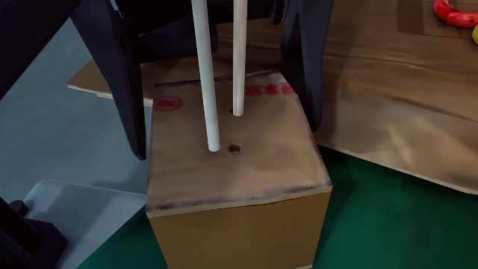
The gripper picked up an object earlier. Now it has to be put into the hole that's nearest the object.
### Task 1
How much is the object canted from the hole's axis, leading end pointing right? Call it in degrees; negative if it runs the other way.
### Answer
-2

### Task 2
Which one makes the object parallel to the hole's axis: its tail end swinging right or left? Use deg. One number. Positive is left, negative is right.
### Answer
2

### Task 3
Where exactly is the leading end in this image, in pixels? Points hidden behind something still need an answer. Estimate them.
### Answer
[214, 149]

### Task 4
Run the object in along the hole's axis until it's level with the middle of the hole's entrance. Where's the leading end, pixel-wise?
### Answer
[215, 153]

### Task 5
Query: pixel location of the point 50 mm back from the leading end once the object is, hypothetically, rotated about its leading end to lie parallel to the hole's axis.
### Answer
[197, 43]

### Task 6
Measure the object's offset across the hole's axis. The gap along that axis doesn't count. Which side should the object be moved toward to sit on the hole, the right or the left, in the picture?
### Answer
right

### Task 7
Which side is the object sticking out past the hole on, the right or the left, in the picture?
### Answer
left

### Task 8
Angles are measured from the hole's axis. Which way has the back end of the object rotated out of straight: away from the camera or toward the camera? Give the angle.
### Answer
Away from the camera, 9°

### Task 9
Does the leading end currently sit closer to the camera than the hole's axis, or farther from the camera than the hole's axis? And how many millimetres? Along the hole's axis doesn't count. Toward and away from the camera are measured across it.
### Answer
Closer, 1.2 mm

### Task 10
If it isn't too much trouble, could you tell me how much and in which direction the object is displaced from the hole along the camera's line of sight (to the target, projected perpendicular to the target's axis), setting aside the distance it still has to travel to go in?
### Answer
1.2 mm toward the camera

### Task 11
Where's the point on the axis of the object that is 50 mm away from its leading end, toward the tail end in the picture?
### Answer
[202, 31]

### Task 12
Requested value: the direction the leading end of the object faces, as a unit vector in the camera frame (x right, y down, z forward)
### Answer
[0.04, 0.79, 0.62]

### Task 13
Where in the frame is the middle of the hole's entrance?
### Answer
[235, 149]
